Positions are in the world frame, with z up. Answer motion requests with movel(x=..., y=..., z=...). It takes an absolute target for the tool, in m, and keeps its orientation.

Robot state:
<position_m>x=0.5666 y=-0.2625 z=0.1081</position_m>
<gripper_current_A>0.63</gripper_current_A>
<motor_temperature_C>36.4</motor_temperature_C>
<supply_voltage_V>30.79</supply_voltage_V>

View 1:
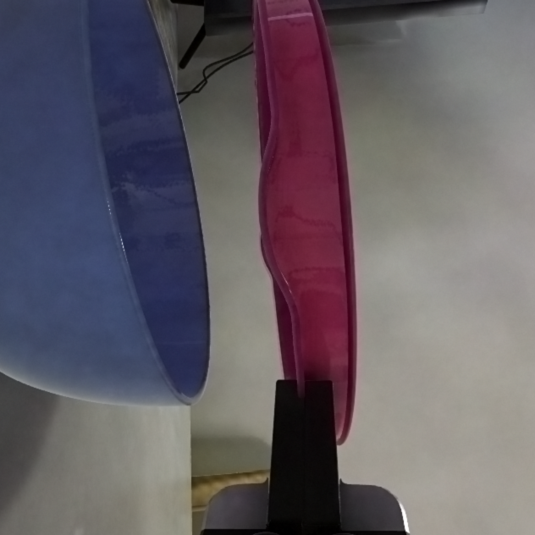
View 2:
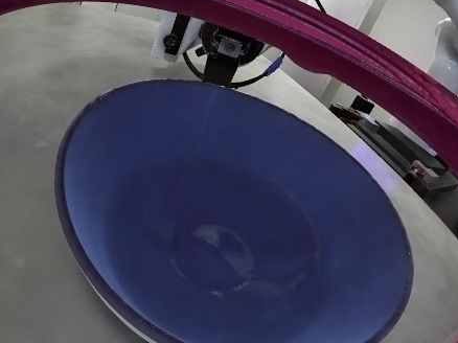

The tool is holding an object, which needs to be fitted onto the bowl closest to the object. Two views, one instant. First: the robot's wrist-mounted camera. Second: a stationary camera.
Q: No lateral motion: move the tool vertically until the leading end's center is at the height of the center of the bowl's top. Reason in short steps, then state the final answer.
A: Now at x=0.5666 y=-0.2625 z=0.1081
Move by x=0.0000 y=0.0000 z=-0.0288
x: 0.5666 + 0.0000 = 0.5666
y: -0.2625 + 0.0000 = -0.2625
z: 0.1081 - 0.0288 = 0.0793
Final answer: movel(x=0.5666, y=-0.2625, z=0.0793)
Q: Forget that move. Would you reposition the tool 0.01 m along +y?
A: movel(x=0.5666, y=-0.2525, z=0.1081)
